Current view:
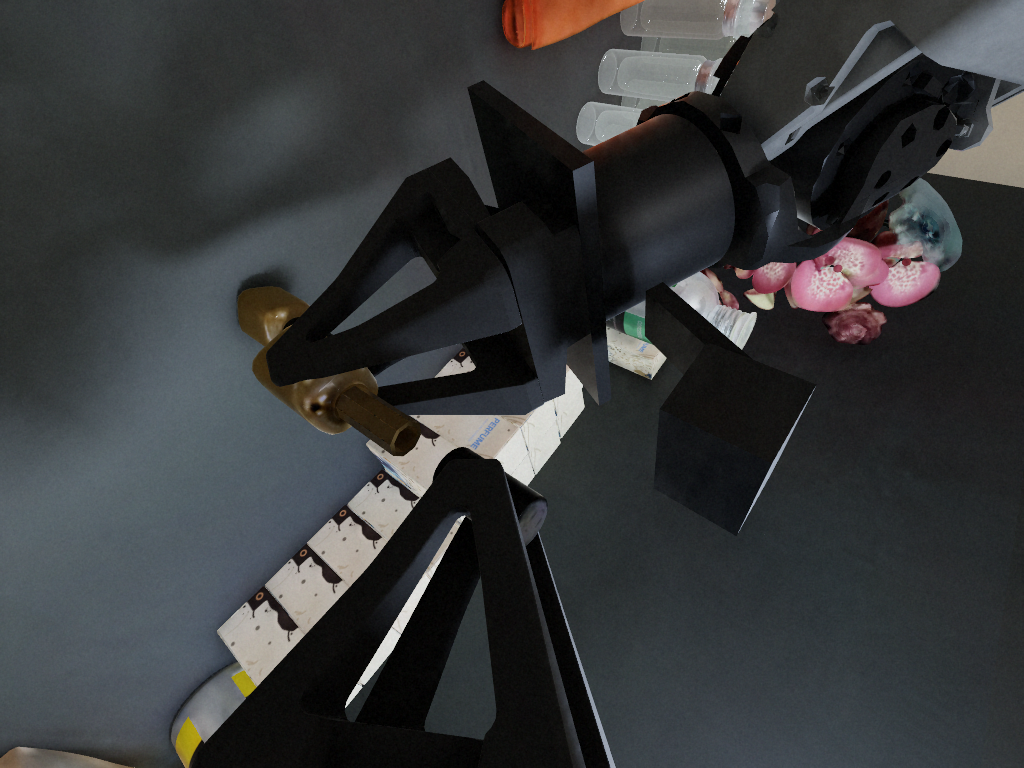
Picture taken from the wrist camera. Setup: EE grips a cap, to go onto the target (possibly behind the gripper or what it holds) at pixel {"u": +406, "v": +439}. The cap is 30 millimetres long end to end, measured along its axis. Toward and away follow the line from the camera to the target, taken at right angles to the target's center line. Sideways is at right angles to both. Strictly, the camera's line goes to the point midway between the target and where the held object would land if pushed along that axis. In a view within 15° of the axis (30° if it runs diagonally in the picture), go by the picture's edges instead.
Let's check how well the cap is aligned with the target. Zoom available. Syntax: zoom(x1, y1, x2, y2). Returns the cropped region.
zoom(340, 350, 600, 610)
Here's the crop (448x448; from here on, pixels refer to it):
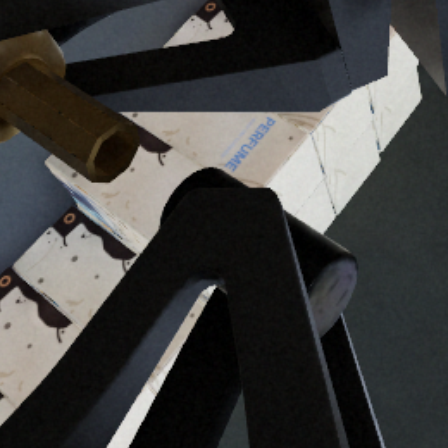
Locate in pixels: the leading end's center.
(192, 207)
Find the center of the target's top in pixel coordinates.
(113, 153)
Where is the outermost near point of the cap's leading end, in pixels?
(169, 191)
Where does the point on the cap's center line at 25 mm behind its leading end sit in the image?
(305, 285)
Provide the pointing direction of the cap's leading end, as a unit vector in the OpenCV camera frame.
[-0.75, -0.38, 0.54]
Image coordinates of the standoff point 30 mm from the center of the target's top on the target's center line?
(245, 244)
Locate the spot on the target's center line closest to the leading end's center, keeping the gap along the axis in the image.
(174, 195)
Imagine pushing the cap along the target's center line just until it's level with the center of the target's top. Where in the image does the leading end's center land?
(133, 166)
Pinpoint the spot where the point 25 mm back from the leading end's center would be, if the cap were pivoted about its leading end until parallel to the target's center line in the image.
(308, 287)
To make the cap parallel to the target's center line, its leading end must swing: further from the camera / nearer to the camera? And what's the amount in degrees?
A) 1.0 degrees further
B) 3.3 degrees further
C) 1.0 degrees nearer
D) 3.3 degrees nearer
D
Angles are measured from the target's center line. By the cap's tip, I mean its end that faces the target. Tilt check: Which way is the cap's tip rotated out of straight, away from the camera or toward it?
The tip is rotated 3.3° away from the camera.
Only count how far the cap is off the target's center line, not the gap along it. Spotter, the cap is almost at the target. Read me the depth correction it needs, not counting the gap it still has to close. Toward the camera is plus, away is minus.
+6.7 mm
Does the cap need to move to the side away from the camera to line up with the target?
No
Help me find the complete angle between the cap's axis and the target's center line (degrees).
3.3 degrees
